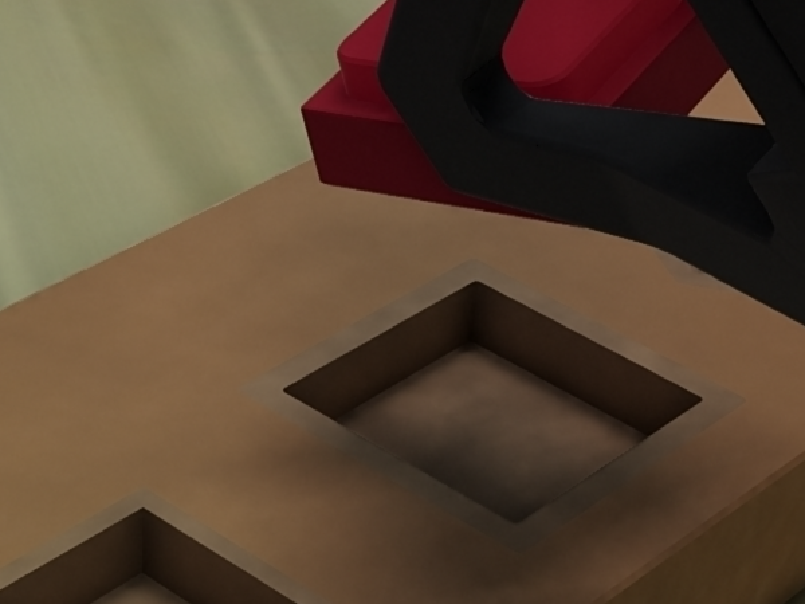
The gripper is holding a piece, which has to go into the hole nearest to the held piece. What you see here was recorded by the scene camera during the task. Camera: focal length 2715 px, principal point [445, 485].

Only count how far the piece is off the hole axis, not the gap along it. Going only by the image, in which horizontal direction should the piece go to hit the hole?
Leftward

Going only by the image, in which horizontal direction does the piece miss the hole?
Rightward

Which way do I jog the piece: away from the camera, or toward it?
away

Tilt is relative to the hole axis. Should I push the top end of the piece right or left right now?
Right

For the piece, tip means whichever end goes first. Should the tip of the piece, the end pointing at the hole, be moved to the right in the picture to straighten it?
No

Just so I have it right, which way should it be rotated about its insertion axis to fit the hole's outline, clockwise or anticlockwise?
Clockwise

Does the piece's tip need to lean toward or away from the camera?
It needs to lean toward the camera.

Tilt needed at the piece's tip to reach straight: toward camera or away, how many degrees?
Toward, 3°
